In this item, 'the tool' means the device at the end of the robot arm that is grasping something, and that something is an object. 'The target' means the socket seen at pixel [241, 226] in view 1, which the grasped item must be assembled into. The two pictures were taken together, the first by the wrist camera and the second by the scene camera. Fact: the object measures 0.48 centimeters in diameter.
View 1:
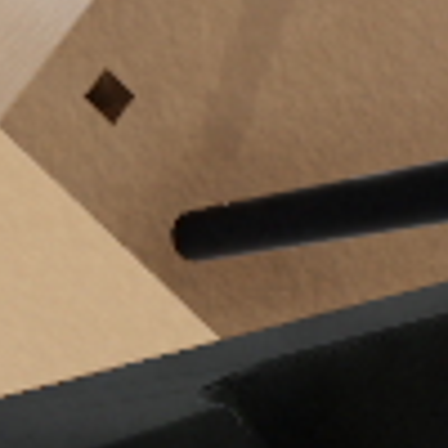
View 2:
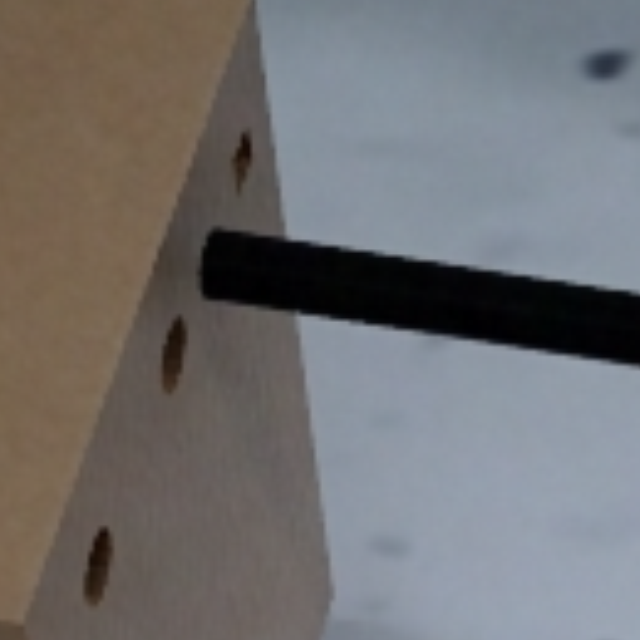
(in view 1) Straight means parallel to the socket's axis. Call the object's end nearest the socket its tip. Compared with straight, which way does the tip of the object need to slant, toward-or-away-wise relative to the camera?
Toward the camera

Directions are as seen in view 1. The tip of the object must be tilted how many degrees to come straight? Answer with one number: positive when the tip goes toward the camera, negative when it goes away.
+1.7°

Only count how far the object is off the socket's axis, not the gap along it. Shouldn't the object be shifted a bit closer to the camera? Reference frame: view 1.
No

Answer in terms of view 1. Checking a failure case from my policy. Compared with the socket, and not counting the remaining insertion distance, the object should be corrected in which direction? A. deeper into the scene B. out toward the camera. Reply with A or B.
A

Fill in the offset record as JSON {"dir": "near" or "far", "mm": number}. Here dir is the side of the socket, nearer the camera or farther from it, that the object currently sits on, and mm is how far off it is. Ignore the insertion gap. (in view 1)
{"dir": "near", "mm": 6.8}

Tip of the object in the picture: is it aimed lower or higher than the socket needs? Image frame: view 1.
higher
